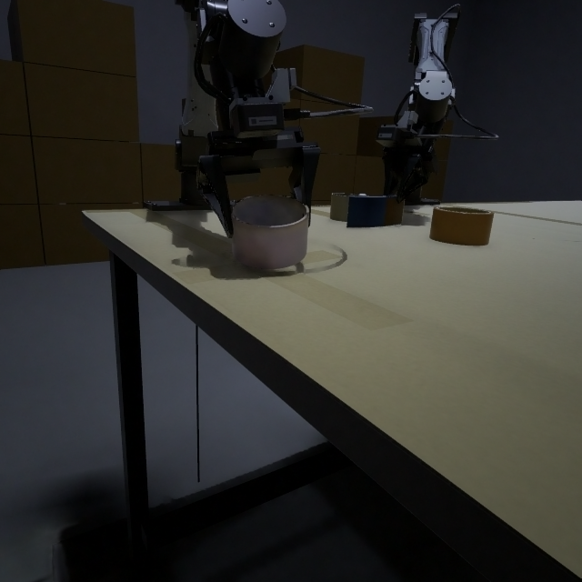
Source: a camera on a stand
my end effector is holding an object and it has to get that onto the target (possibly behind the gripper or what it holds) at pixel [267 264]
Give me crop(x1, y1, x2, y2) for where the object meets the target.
crop(120, 130, 460, 470)
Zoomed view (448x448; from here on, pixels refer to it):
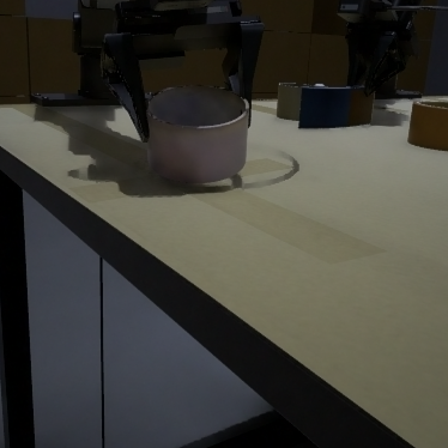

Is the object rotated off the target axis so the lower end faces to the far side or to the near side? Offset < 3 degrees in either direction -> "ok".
Far side

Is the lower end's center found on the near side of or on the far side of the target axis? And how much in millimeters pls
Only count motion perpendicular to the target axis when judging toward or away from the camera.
Unclear from this view: probably between 5 mm to the near side and 13 mm to the far side. A closer look or another angle would help.

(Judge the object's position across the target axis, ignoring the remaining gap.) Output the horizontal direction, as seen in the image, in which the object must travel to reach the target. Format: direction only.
left

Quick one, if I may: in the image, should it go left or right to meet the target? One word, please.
left

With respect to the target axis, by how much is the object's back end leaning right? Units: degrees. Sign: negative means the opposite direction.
-2
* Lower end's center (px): (197, 157)
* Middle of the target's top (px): (194, 176)
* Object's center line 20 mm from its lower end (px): (197, 136)
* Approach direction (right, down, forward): [-0.05, 0.96, 0.29]
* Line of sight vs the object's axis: 61 degrees
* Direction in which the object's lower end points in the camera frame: [-0.03, 0.82, 0.57]
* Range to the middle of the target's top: 49.9 cm
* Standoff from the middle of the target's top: 16 mm
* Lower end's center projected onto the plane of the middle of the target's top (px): (196, 176)
